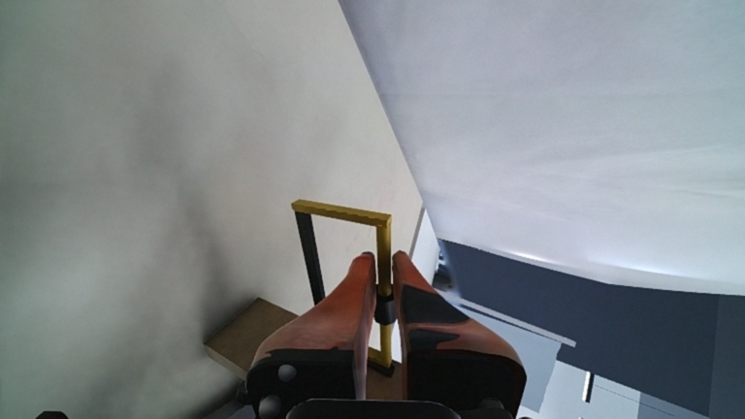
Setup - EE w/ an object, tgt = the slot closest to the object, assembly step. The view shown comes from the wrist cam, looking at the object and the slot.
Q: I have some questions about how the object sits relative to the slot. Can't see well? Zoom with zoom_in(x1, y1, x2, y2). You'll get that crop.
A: zoom_in(230, 119, 530, 419)
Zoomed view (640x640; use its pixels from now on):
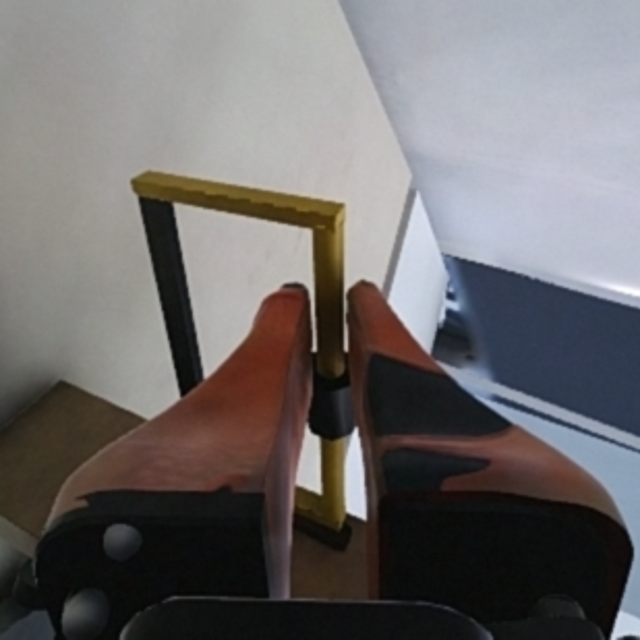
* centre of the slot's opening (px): [267, 500]
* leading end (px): [264, 488]
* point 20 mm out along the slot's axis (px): [267, 459]
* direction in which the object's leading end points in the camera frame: [0.04, 0.89, 0.45]
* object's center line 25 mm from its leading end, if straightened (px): [264, 436]
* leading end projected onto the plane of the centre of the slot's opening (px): [264, 493]

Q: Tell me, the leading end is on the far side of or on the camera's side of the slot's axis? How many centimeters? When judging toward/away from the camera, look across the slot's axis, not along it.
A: 0.2 cm to the far side

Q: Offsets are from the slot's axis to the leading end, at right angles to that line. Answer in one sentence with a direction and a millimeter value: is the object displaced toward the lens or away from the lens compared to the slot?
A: It is displaced 2 mm away from the lens.

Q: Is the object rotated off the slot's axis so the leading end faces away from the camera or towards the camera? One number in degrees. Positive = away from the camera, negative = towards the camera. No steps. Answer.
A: 1

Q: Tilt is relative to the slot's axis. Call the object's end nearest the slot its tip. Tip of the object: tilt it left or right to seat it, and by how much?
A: Left by 5°

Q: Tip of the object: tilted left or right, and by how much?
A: Right by 5°

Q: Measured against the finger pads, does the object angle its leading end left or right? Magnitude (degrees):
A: 0 deg
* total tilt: 5 deg
